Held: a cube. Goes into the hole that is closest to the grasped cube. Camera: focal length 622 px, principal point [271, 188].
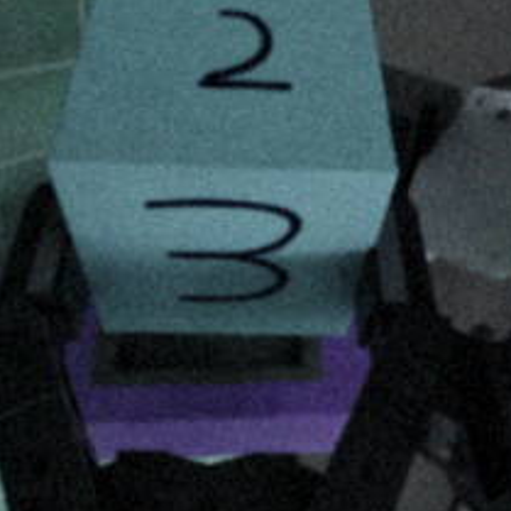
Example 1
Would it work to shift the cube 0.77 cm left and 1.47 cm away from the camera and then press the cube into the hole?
No. Tilt the cube's rear end 2 degrees away from the camera, pivoting on its leading end. Roll it 2 degrees counterclockwise, as seen from its rear end. Then make that move, and push it straight in.
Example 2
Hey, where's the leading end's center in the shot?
[230, 227]
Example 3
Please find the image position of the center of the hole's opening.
[209, 276]
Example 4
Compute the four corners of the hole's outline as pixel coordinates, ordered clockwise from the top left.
[129, 202], [293, 200], [306, 365], [106, 370]
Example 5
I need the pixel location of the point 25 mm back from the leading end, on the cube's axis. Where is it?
[230, 174]
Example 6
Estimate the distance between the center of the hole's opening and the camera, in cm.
23.9 cm
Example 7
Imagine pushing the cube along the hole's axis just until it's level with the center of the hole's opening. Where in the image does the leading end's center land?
[232, 309]
